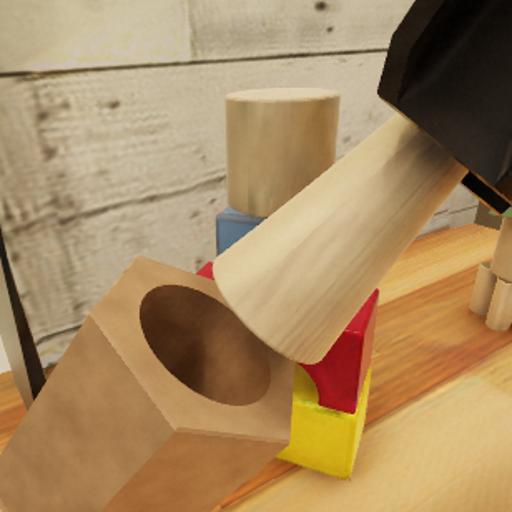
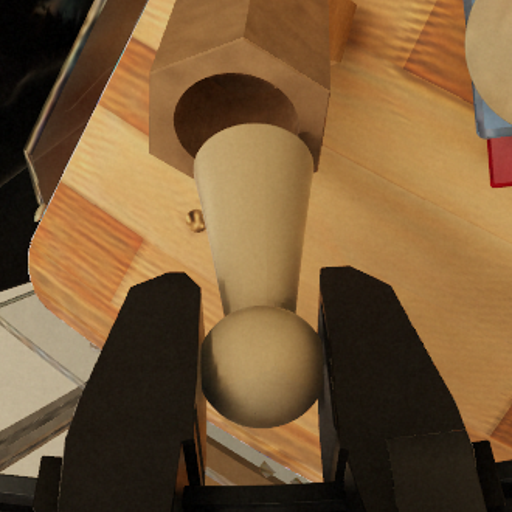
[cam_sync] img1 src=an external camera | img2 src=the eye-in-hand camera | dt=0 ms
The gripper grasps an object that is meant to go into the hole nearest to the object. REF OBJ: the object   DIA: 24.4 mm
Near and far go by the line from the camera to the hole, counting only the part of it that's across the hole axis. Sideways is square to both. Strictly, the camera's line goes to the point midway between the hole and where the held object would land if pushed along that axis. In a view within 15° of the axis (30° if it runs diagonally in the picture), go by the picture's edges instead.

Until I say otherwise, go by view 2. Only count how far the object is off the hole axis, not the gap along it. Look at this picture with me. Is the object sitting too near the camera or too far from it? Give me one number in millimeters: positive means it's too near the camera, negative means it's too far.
-3 mm

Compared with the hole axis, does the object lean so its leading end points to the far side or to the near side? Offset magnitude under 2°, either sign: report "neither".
neither

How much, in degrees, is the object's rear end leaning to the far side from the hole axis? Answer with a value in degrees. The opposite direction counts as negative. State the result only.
1
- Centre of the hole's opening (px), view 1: (208, 340)
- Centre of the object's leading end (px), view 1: (267, 308)
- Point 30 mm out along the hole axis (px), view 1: (321, 207)
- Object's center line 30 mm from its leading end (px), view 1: (405, 169)
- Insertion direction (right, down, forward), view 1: [-0.54, 0.68, 0.49]
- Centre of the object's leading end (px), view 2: (253, 168)
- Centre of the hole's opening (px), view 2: (235, 125)
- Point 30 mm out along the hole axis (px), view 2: (220, 221)
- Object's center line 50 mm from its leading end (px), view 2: (262, 371)
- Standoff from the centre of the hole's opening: 10 mm
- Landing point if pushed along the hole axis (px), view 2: (257, 138)
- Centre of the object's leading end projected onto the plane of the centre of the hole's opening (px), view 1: (233, 346)

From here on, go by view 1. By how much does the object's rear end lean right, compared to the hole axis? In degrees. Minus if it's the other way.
3

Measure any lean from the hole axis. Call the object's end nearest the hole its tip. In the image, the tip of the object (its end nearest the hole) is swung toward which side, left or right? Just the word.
left
